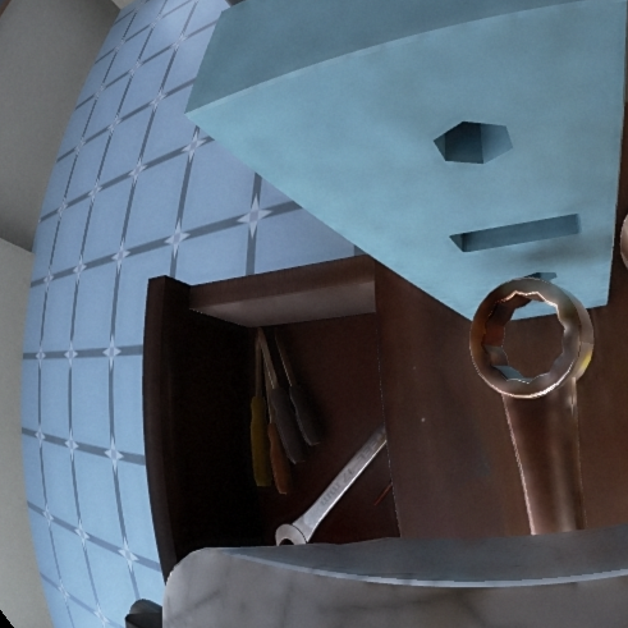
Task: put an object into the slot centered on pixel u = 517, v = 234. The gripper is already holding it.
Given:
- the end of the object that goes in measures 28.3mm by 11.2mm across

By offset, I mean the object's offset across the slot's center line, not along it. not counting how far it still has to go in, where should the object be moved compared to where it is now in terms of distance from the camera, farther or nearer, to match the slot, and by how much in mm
nearer, 14.7 mm

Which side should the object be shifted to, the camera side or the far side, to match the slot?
The camera side, 14.7 mm.

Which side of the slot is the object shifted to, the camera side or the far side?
The far side, 14.7 mm.
